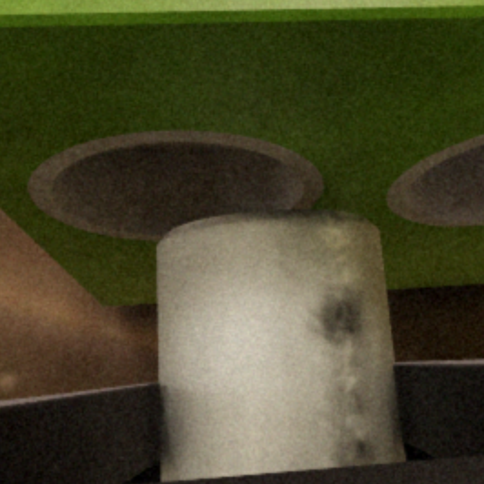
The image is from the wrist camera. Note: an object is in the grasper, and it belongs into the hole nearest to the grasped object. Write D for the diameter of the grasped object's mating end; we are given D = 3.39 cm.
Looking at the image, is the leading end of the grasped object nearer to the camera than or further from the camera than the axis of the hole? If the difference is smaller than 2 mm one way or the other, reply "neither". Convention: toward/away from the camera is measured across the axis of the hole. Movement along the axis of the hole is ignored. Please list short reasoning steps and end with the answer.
Leading end at (268, 232), hole at (181, 197)
Gap along the axis ≈ 3.1 mm
Pushed straight in, it lands at (266, 213)
Its miss has a component of 19.2 px further from the camera
Scale that way ≈ 2.39 px/mm
Offset = 19.2 / 2.39 = 8.0 mm
=> Further

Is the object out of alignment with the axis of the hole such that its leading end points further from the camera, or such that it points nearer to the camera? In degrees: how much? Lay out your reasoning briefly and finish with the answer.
If it were straight, the object would be seen about 72° from end-on
It's seen about 79° from end-on
Its tail end leans 79 - 72 = 7° further from the camera, so its leading end points nearer to the camera
=> Nearer, 7 degrees
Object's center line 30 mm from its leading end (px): (282, 440)
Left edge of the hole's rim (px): (55, 202)
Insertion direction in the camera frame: [-0.07, -0.92, 0.39]
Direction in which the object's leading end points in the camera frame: [-0.07, -0.96, 0.26]
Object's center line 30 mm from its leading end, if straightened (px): (282, 442)
